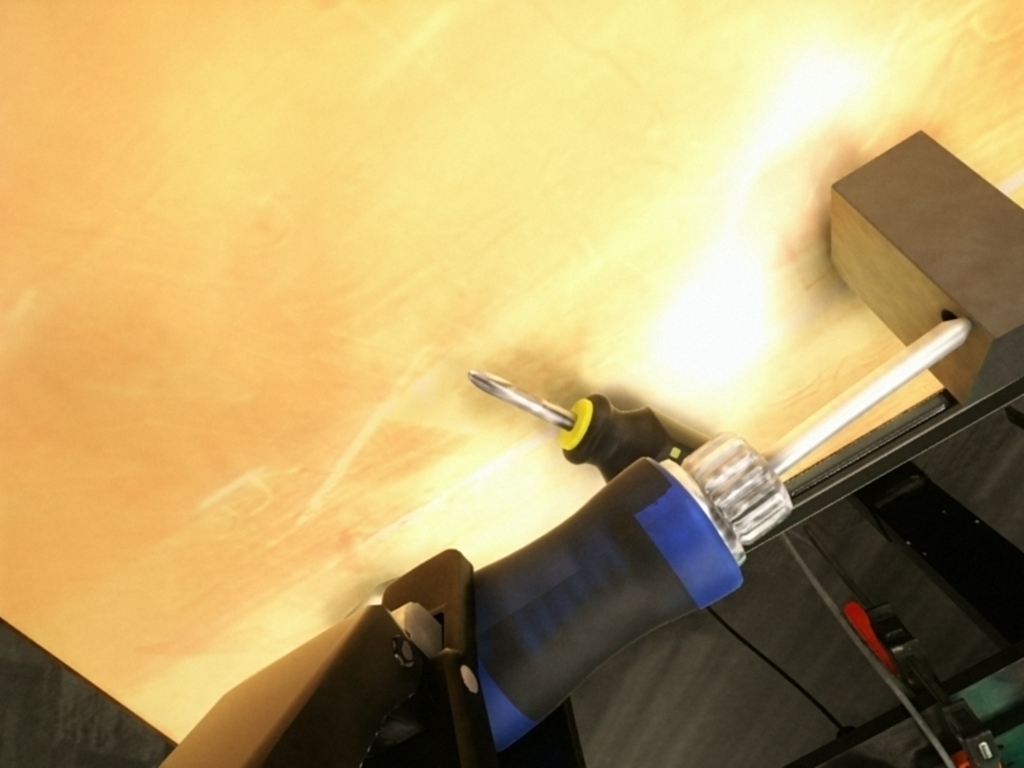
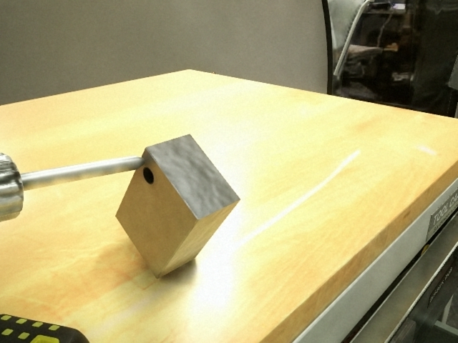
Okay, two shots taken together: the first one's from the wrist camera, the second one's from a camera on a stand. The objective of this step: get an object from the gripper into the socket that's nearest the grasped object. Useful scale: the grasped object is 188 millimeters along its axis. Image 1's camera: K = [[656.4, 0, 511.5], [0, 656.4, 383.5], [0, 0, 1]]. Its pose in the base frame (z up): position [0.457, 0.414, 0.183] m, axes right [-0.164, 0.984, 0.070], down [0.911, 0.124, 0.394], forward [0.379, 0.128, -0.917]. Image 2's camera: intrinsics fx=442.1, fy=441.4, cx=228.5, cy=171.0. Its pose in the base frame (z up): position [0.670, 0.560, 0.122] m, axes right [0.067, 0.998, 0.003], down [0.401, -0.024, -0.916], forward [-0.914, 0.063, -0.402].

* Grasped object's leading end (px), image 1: (966, 322)
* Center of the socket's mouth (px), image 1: (953, 323)
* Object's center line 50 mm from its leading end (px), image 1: (787, 448)
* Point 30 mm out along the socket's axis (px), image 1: (838, 388)
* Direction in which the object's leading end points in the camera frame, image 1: [0.82, -0.58, -0.02]
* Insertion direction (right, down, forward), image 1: [0.84, -0.52, -0.16]
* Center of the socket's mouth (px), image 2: (148, 175)
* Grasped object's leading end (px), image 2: (142, 161)
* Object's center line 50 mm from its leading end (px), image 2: (30, 178)
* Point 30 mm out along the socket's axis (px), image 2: (87, 197)
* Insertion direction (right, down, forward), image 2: [0.70, -0.29, 0.66]
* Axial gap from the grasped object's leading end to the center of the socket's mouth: 0.4 mm
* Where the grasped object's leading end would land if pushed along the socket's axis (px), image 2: (143, 161)
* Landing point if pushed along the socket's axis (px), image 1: (968, 322)
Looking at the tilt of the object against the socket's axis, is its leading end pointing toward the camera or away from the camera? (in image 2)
Away
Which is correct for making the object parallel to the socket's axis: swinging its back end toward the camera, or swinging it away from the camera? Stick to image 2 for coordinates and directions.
Away
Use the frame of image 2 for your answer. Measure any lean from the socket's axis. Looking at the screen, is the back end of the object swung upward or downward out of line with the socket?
upward
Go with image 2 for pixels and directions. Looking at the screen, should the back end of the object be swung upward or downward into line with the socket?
downward
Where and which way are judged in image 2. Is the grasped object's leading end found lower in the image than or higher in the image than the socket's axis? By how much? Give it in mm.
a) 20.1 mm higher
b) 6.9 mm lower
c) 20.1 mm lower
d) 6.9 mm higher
d
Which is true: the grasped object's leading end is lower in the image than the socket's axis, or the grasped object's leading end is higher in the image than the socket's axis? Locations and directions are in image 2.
Higher
